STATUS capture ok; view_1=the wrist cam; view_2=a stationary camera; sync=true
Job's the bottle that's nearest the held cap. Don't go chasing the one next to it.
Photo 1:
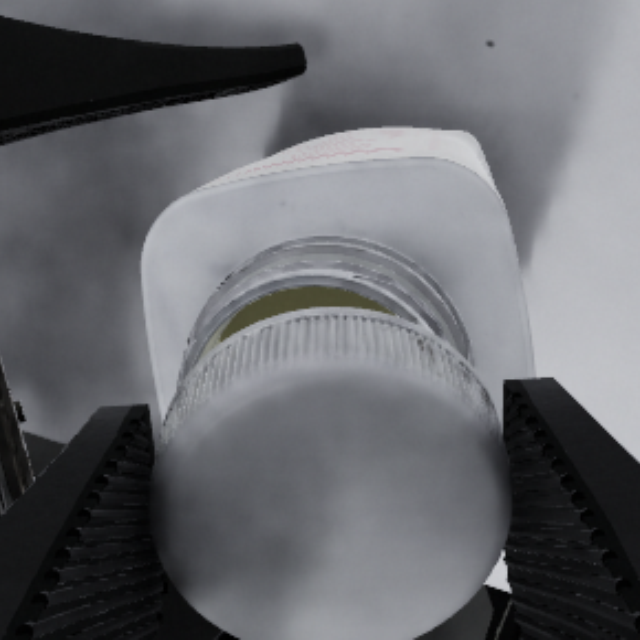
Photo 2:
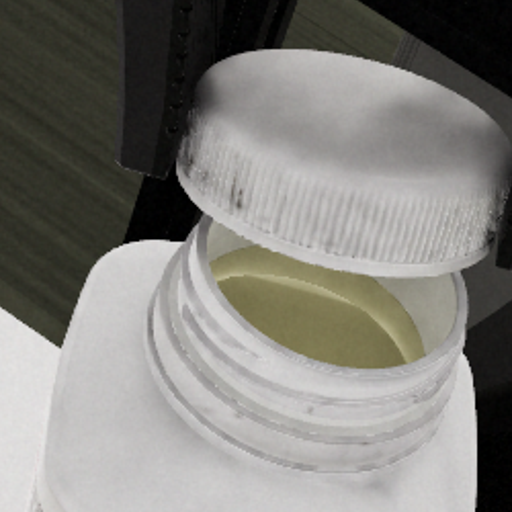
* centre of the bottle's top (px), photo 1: [315, 414]
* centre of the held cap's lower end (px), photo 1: [332, 458]
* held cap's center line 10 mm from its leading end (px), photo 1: [333, 514]
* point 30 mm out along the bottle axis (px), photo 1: [274, 514]
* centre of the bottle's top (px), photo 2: [334, 269]
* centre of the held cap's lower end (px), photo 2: [336, 196]
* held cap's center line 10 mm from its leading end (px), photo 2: [355, 122]
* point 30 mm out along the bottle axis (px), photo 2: [413, 84]
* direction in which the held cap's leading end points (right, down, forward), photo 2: [-0.20, 0.87, 0.46]
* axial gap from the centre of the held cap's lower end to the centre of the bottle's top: 8.9 mm
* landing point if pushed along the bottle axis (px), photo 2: [314, 248]
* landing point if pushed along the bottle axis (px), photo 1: [340, 433]
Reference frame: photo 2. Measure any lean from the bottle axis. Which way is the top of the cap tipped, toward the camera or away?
away
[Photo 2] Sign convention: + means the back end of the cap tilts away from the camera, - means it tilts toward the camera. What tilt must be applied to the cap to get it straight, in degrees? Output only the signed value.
-14
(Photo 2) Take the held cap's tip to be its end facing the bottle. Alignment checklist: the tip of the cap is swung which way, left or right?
right
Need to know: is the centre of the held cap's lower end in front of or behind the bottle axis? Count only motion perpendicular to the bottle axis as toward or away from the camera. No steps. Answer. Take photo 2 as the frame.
behind
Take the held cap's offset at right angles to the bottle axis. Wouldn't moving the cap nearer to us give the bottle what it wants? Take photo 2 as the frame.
Yes
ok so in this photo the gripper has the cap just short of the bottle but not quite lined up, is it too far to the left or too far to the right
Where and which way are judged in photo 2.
too far to the left
